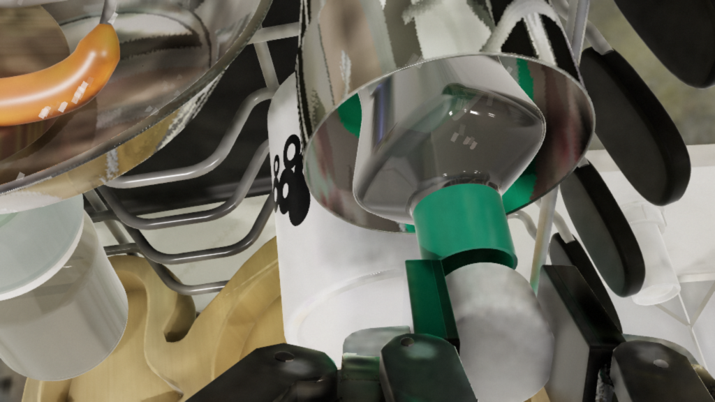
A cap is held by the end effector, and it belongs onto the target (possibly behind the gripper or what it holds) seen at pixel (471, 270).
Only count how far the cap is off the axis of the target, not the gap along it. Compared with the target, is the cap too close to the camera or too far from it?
Too far
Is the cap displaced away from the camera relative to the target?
Yes
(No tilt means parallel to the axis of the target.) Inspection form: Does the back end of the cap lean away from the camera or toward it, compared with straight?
The back end leans 35° toward the camera.
